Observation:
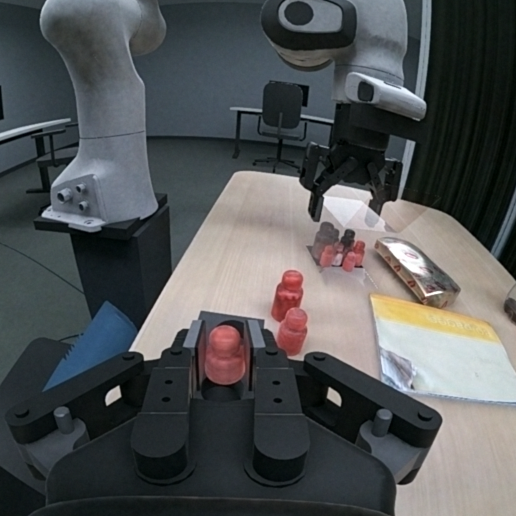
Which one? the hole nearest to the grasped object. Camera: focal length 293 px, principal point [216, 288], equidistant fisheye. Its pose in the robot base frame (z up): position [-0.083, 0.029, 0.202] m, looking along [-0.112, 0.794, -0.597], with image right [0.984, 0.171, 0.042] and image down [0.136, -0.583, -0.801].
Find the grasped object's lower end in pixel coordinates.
[225, 369]

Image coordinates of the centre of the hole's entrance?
[222, 389]

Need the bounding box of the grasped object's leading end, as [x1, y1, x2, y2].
[205, 355, 244, 385]

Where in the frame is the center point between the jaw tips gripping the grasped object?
[224, 342]

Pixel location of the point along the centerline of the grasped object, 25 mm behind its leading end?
[224, 338]

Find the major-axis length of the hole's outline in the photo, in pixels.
44 px

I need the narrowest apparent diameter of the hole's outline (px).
36 px

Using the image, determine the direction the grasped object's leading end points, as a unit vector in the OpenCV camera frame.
[0.02, 0.84, 0.54]

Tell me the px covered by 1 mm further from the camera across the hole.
1.3

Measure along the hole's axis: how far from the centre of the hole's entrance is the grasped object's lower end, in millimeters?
23 mm

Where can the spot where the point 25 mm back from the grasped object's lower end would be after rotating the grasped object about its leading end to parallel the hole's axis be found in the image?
[228, 340]

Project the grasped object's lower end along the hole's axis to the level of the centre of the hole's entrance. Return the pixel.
[222, 391]

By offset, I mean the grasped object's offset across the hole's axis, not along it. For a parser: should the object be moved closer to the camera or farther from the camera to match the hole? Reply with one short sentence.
It should be moved farther from the camera.

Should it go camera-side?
No.

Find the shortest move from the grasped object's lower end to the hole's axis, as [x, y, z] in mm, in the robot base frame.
[-0.3, 1.6, 0.0]

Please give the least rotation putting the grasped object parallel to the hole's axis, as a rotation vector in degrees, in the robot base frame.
[4, 4, 0]

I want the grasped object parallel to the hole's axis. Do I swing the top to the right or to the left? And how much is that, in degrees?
right, 4°

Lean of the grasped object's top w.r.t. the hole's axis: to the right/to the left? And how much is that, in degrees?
left, 4°
